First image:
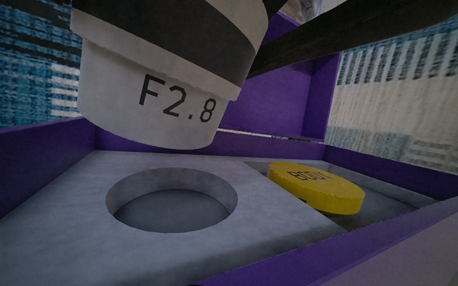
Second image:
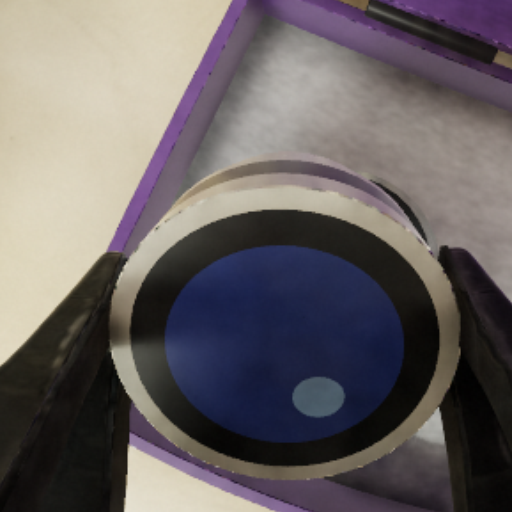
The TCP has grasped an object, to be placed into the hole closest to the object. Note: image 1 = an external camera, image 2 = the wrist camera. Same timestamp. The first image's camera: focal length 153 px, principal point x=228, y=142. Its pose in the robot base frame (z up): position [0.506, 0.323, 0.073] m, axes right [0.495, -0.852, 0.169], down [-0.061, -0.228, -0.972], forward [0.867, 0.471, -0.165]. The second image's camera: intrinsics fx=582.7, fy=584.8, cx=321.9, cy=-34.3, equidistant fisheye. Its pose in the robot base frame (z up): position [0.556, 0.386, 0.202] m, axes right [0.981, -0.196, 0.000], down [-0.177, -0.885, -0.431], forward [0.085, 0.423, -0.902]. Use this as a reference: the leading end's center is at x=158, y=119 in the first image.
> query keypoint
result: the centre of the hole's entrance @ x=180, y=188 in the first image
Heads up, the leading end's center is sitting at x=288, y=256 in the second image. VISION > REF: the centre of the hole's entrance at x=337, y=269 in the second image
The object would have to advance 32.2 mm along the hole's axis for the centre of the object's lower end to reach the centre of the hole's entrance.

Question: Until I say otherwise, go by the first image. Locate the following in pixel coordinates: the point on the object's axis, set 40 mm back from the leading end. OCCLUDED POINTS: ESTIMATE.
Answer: x=187, y=13
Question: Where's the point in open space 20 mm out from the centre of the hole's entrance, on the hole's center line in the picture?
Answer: x=185, y=149
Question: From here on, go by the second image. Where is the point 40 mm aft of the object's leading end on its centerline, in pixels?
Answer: x=284, y=335
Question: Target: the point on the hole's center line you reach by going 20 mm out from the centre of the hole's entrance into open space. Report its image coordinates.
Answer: x=339, y=274
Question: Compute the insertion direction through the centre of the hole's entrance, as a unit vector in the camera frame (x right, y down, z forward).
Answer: [0.00, 0.43, 0.90]
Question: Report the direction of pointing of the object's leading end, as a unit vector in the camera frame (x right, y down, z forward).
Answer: [-0.04, 0.16, 0.99]
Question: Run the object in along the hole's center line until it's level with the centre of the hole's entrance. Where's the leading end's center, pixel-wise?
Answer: x=295, y=250
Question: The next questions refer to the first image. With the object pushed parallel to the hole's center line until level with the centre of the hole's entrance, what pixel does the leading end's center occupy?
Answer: x=151, y=189
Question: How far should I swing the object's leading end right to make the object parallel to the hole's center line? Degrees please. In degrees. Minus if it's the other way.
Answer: +10
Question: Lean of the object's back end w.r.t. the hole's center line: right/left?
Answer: Right
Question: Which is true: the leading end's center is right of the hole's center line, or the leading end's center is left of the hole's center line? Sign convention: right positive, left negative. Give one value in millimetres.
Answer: -12.7
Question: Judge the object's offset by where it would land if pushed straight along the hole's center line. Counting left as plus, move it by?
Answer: -12.7 mm
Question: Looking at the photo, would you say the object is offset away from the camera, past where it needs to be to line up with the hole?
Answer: No
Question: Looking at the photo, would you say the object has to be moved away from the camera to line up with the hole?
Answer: Yes
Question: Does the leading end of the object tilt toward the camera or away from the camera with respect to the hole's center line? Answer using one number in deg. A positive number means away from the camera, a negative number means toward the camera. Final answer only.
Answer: +13
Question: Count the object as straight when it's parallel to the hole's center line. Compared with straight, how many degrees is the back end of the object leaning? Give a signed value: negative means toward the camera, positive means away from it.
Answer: -13°
